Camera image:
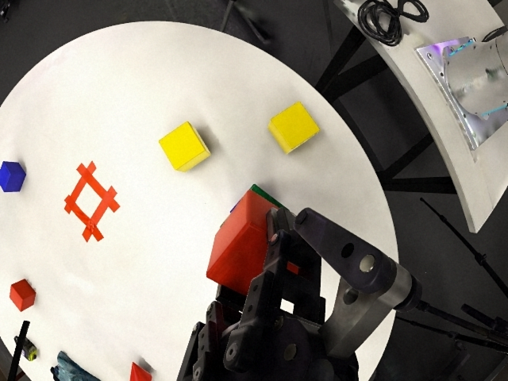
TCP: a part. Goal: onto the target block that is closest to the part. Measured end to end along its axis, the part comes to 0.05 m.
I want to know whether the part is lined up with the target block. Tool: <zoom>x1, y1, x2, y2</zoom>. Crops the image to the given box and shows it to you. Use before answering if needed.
<zoom>180, 150, 320, 290</zoom>
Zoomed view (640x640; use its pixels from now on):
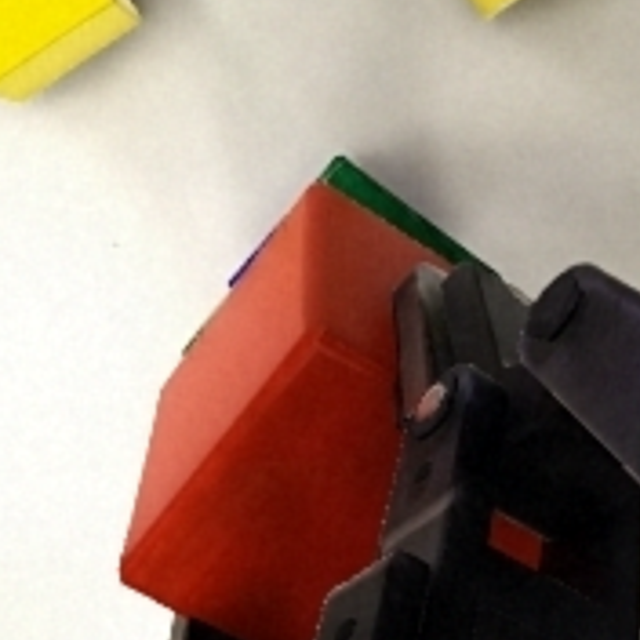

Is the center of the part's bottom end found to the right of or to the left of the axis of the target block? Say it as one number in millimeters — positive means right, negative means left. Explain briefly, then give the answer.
Leading end at [353, 362], target block at [361, 344]
Gap along the axis ≈ 18.7 mm
Pushed straight on, it lands at [350, 344]
Its miss has a component of 10.7 px left
Scale that way ≈ 5.32 px/mm
Offset = 10.7 / 5.32 = 2.0 mm
Final answer: -2.0

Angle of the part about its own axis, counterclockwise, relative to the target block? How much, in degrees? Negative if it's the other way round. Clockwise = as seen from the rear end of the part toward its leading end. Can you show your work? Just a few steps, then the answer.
Across its leading end, its midline runs from [230, 288] to [467, 428]
Matched to the target block, that would run from [239, 277] to [457, 438]
So it's rolled about 6° counterclockwise
Final answer: 6

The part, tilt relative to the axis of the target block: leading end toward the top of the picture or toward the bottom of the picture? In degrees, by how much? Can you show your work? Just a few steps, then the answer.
Leading end at [353, 362]
50 mm back along its center line: [359, 553]
If it were straight, that would be at [362, 433]
The difference has a component of 126.7 px toward the bottom of the picture
At about 7.32 px/mm, that's 126.7 / 7.32 = 17.3 mm
Its rear end leans asin(17.3 / 50) = 20° that way, so its leading end points toward the top of the picture
Final answer: Up, 20°
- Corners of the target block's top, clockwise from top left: [345, 158], [544, 329], [376, 519], [177, 356]
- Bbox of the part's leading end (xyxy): [155, 173, 555, 519]
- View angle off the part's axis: 31°
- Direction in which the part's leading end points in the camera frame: [-0.01, -0.37, 0.93]
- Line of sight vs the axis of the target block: 10°
